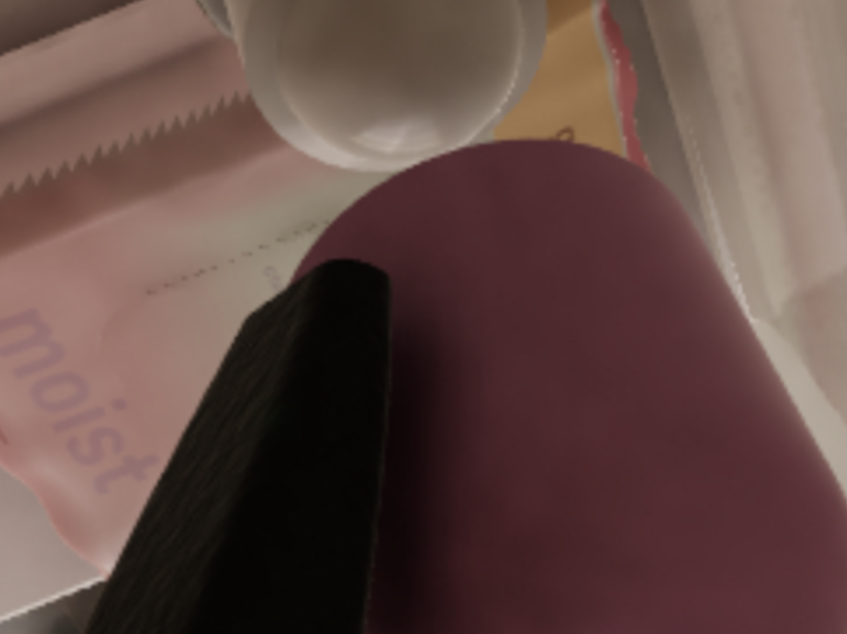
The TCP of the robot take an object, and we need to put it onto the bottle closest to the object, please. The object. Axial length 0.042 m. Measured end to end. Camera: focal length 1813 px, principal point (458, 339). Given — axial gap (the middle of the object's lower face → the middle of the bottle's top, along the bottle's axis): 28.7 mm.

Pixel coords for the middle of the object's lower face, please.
(493, 325)
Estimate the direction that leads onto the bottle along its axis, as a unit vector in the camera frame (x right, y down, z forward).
[-0.23, -0.63, 0.74]
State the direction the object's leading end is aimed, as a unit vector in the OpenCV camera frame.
[-0.24, -0.62, 0.75]
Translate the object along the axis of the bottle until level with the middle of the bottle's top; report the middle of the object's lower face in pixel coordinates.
(418, 135)
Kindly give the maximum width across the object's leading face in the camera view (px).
446 px
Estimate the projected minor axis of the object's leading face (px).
333 px
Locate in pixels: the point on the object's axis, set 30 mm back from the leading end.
(600, 588)
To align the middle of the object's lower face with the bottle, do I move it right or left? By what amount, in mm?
Right, 1.6 mm
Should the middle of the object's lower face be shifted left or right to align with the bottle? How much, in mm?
Right, 1.6 mm
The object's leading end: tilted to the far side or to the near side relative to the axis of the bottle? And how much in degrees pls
0 degrees
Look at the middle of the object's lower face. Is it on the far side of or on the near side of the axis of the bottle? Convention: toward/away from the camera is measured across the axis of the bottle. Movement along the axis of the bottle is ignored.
Far side
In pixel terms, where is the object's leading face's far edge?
(551, 467)
